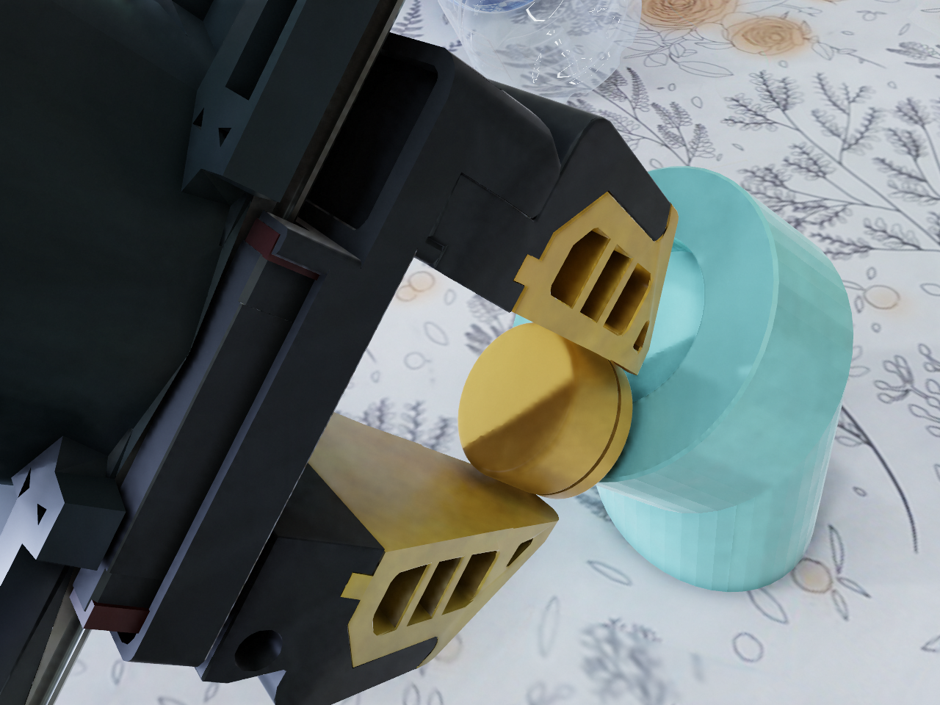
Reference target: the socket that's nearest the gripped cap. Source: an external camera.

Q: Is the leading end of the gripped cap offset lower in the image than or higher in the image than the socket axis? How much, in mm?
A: lower, 22.6 mm
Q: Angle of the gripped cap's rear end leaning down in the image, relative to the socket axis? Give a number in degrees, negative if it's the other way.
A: -1.1
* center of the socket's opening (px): (625, 318)
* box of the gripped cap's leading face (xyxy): [513, 349, 633, 499]
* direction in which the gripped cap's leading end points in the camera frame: [0.71, 0.33, 0.62]
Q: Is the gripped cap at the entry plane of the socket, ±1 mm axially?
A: no
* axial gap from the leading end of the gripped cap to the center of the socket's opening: 3.1 mm
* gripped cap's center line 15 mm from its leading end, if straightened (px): (515, 400)
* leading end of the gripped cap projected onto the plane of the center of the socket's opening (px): (580, 427)
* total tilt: 1.2 degrees
